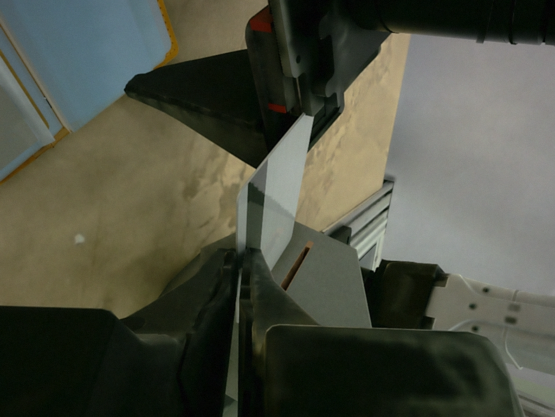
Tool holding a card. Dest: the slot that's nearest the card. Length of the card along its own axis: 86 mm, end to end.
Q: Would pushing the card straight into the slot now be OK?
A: No. Move the card 8.9 mm right and 1.6 mm to the near side. Then guide it straight in.
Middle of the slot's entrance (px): (282, 289)
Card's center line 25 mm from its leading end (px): (269, 248)
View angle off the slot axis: 28°
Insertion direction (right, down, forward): [-0.09, 0.62, 0.78]
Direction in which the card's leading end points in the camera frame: [-0.08, 0.64, 0.77]
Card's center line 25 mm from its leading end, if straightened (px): (269, 249)
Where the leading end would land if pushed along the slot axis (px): (265, 283)
